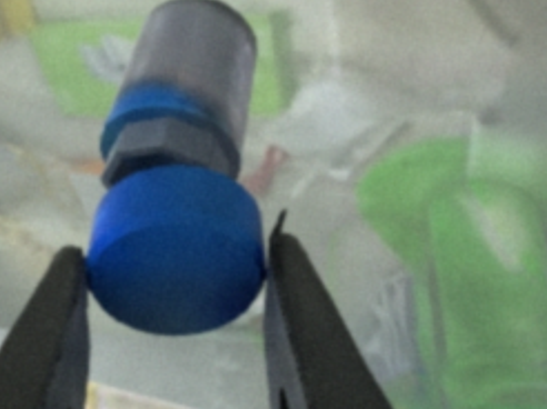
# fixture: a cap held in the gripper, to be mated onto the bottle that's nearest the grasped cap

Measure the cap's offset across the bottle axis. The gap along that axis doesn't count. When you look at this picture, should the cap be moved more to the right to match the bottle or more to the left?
left
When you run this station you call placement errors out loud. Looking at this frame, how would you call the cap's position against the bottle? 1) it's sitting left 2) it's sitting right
2
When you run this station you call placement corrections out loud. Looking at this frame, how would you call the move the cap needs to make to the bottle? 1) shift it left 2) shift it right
1
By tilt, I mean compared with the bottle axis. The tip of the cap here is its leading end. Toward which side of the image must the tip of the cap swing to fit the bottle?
Right
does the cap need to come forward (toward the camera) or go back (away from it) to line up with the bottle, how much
back, 2 mm
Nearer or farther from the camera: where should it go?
farther
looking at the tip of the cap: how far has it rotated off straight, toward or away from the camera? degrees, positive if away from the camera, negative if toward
+9°
